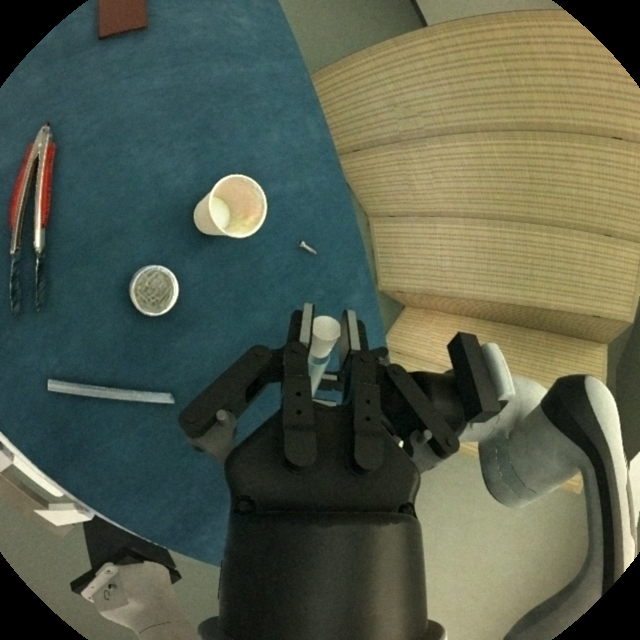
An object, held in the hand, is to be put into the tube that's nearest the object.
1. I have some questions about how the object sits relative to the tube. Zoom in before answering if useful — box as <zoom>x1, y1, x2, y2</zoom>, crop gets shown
<zoom>270, 310, 370, 410</zoom>
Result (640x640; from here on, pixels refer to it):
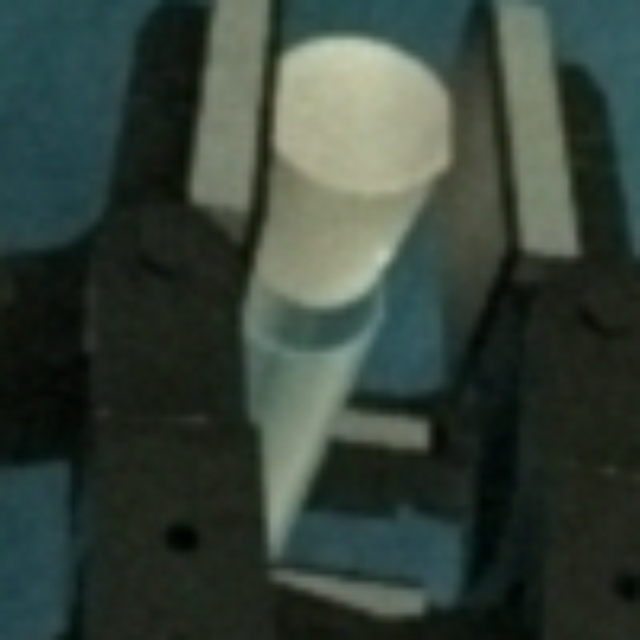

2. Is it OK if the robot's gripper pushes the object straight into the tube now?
Not yet. Move the object 6.5 mm farther from the camera. Then slide it straight in.

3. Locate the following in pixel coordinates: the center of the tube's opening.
(302, 285)

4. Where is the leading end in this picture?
(313, 253)

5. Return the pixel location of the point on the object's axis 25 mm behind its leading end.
(357, 118)

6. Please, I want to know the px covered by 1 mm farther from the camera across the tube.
6.5

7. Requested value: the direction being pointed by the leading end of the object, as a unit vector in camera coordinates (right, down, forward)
[-0.18, 0.65, 0.74]

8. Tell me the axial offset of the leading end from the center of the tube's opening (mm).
15.1 mm

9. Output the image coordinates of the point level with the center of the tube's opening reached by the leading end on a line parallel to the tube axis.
(288, 325)
